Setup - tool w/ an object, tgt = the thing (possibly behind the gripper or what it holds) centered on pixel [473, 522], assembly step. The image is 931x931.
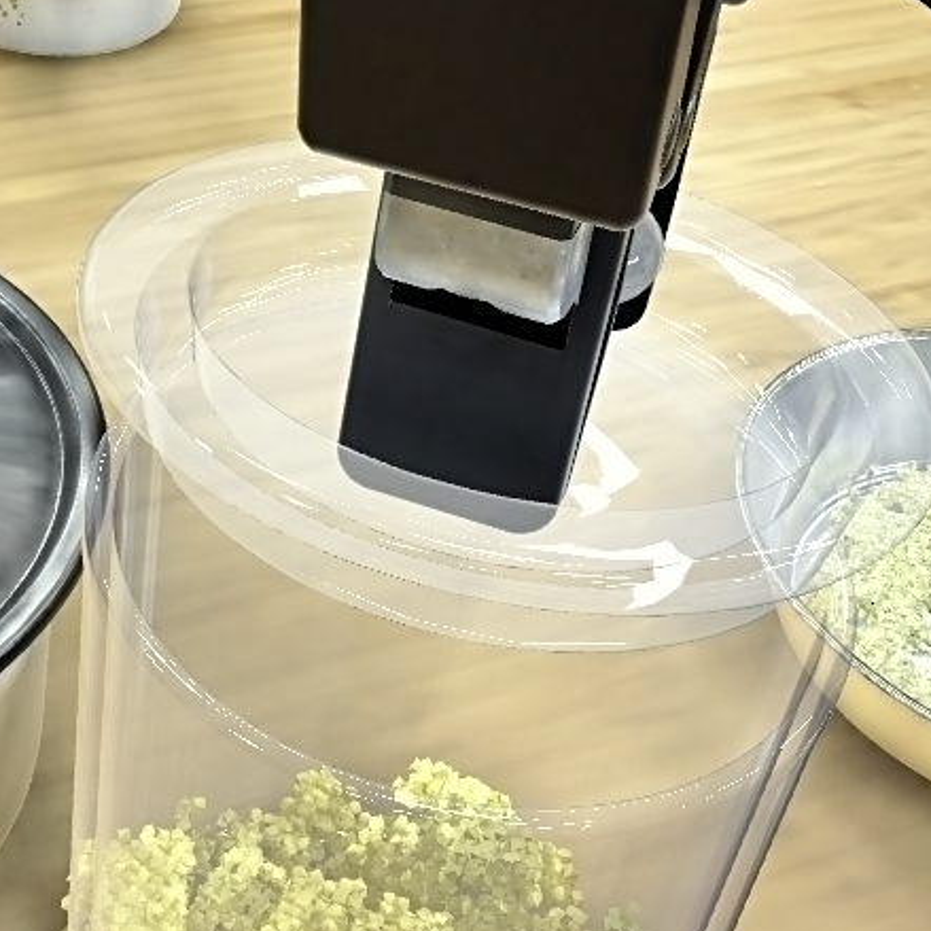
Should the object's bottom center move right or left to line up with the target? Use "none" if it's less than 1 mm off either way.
none
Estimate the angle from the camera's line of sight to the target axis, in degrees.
49.3°
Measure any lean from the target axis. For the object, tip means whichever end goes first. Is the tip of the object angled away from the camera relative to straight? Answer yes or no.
no
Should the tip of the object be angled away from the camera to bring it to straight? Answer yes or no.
yes
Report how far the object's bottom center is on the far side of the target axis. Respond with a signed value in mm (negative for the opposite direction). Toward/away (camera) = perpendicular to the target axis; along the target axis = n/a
0.0
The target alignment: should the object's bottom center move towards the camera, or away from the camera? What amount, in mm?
0.0 mm
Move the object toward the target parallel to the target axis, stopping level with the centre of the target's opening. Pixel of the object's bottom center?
[469, 521]
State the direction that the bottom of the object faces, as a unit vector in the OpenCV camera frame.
[-0.15, 0.86, 0.49]
